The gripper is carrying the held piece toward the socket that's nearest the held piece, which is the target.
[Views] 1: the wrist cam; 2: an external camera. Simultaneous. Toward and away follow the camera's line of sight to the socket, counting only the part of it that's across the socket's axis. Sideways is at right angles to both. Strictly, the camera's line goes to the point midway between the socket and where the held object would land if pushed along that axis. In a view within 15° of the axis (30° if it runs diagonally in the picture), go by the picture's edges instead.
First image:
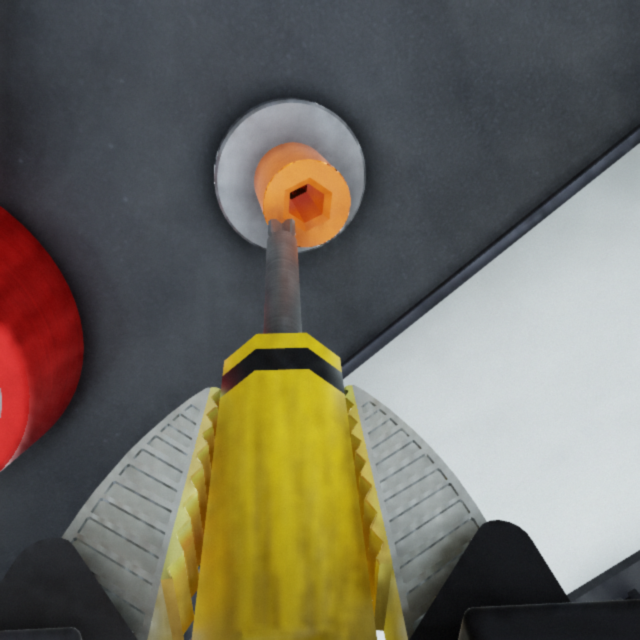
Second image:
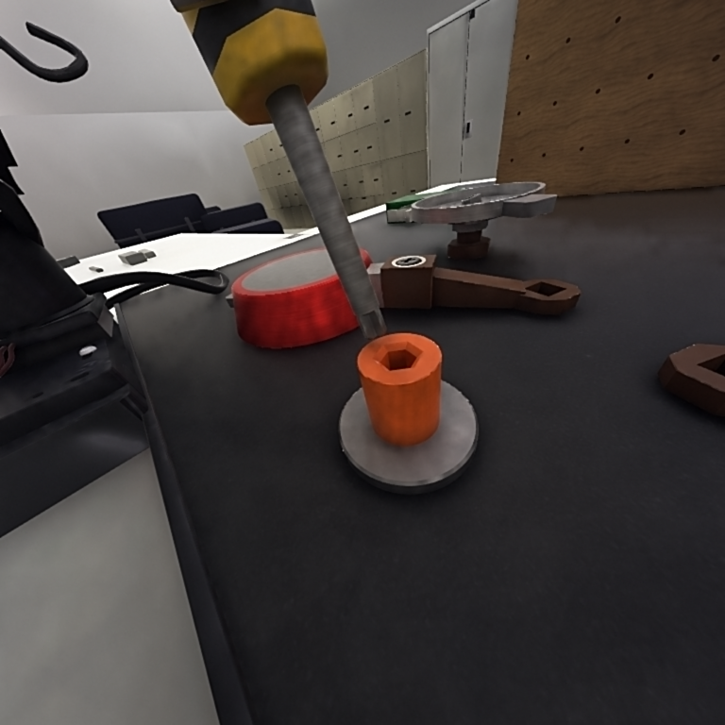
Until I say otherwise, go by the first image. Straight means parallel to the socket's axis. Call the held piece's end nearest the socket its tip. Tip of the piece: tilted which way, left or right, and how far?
11.7° to the right

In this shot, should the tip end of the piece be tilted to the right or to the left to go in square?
It should be tilted to the left.

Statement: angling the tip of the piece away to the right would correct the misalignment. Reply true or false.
false

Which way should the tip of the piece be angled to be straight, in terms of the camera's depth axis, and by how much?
Away from the camera, 6.5°

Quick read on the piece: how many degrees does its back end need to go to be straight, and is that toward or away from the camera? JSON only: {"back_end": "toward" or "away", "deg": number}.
{"back_end": "toward", "deg": 6.5}

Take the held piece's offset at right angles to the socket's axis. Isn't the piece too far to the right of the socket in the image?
No

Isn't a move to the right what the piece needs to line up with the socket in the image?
Yes

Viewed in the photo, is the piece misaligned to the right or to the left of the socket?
Left

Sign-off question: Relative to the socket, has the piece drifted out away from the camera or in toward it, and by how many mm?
Out away from the camera, 0.9 mm

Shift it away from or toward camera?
Toward
